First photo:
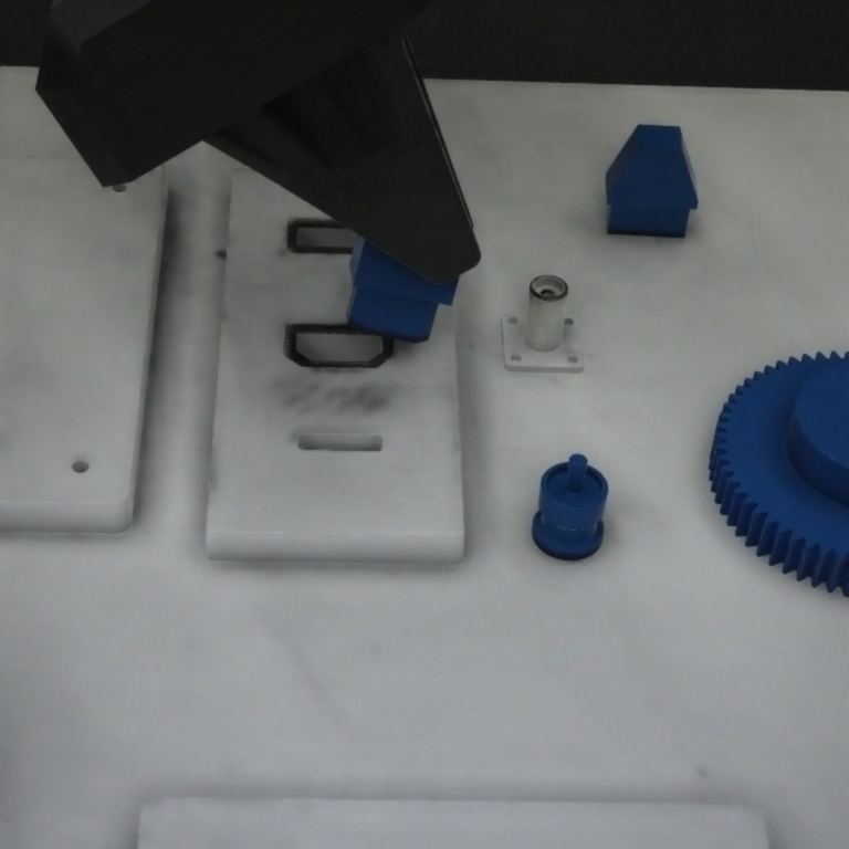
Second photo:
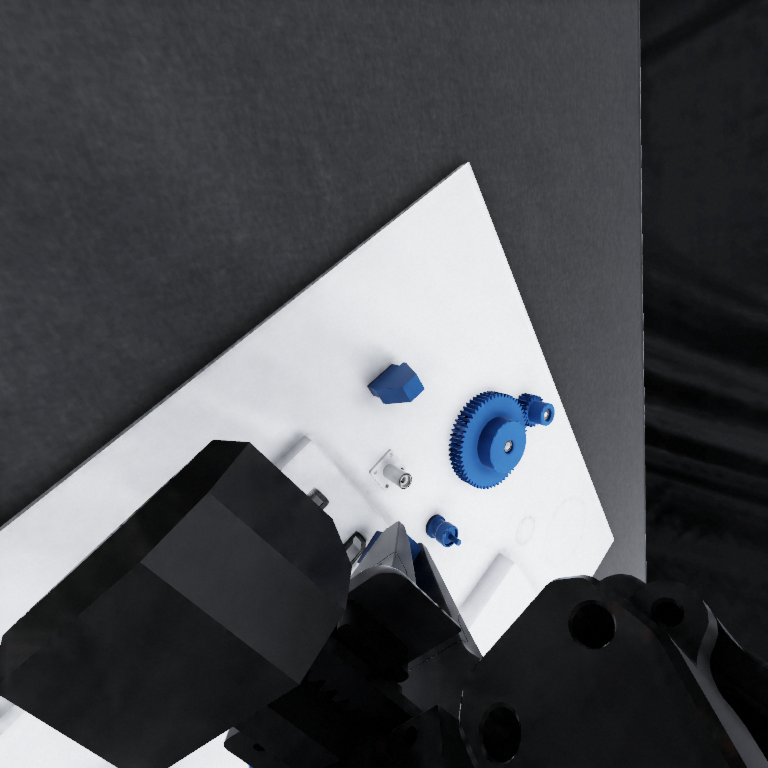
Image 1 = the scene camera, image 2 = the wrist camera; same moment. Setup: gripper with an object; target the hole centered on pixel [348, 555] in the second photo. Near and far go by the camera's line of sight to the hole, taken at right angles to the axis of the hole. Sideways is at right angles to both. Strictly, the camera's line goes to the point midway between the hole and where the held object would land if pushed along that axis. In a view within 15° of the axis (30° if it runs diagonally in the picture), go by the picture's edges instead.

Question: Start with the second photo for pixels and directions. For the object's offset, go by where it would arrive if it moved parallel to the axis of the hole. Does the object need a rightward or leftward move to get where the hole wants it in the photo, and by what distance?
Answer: Leftward, 10.1 mm

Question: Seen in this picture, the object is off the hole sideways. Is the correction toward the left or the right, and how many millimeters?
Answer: Toward the left, 10.1 mm

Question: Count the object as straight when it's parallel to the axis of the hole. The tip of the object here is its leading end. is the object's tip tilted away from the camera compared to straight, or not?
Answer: yes

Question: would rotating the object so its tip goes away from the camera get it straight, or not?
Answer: no
